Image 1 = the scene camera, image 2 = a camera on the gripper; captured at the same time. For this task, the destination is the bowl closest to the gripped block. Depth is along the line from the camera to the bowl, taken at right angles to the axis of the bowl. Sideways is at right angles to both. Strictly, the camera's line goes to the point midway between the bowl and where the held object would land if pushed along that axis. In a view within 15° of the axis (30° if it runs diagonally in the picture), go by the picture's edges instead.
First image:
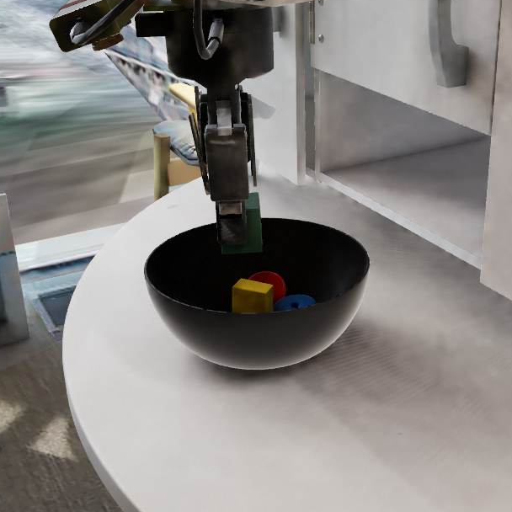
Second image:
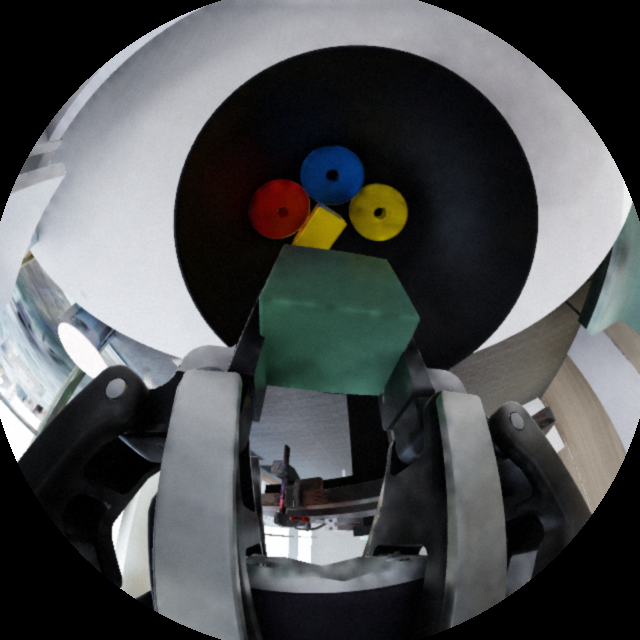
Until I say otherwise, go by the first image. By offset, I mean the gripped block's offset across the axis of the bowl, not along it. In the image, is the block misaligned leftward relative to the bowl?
Yes
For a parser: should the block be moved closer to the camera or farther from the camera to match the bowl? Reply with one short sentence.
It should be moved closer to the camera.
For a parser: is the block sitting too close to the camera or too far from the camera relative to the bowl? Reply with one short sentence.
It is too far from the camera.
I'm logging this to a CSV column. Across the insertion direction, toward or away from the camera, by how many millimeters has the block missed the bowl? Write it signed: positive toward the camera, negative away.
-18.9
